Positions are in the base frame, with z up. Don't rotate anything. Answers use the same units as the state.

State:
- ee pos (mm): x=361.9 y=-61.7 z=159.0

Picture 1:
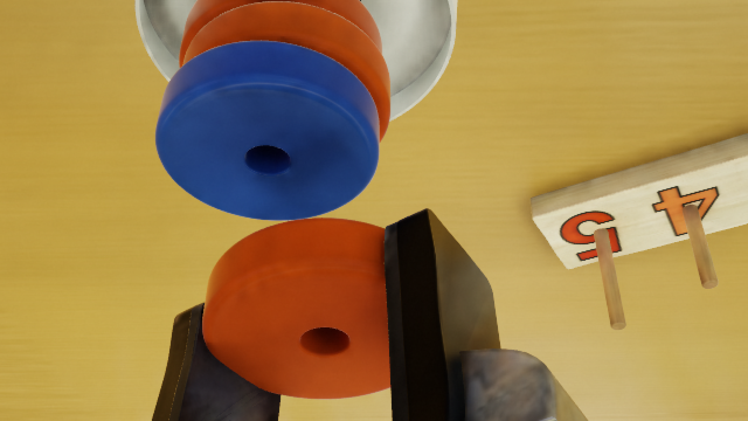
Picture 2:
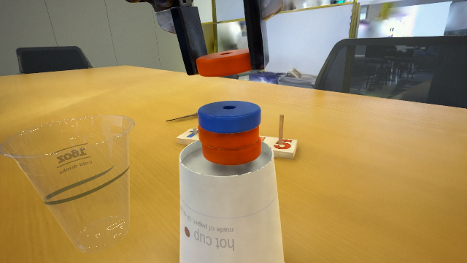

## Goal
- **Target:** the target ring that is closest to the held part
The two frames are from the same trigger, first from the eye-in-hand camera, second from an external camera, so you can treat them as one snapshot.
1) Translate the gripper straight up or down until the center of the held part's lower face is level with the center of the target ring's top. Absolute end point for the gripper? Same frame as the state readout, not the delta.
x=361.9 y=-61.7 z=139.2
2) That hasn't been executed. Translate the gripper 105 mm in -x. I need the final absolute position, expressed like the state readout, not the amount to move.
x=256.9 y=-61.7 z=159.0
